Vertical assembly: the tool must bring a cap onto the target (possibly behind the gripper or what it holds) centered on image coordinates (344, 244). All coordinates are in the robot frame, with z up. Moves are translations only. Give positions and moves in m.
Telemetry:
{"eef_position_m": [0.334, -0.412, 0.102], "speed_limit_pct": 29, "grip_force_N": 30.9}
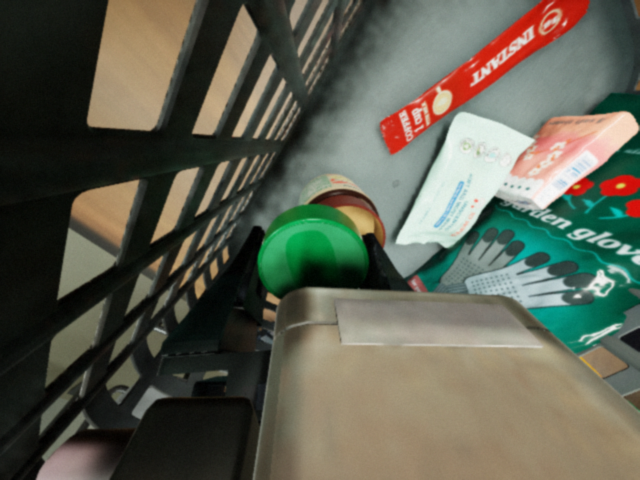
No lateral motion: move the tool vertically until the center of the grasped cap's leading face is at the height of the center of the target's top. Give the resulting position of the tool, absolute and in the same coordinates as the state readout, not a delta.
[0.334, -0.412, 0.099]
